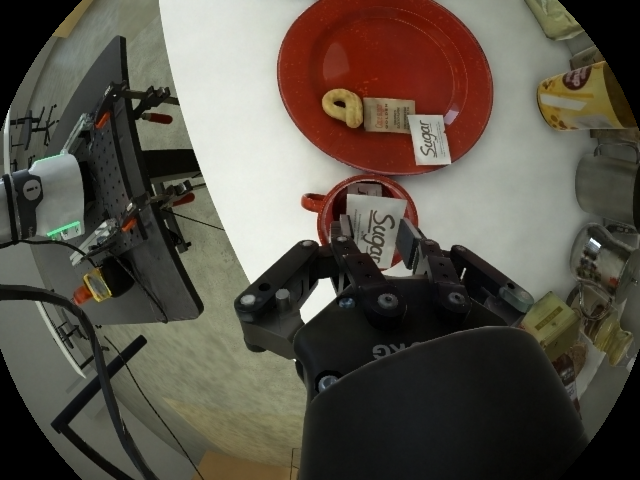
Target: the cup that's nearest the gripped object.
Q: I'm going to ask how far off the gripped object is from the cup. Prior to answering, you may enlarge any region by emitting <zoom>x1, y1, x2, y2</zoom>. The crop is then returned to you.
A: <zoom>280, 110, 450, 280</zoom>
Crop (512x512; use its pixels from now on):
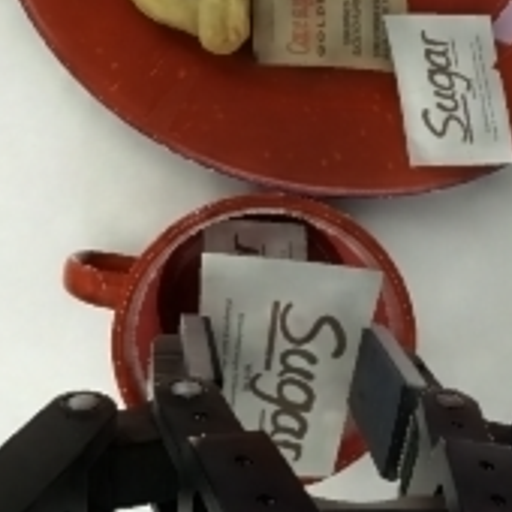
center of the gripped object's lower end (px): (272, 379)
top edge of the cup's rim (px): (272, 206)
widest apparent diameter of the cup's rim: 283 px
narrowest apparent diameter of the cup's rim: 275 px
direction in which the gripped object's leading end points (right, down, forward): [0.12, -0.55, 0.83]
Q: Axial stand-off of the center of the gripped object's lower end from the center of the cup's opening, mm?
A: Hard to tell from this far: probably 15 to 36 mm. A closer look would help.
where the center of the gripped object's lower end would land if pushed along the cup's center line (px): (266, 345)
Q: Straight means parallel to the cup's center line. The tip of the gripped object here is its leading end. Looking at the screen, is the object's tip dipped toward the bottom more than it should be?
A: No
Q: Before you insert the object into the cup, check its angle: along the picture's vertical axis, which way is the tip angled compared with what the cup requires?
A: Up
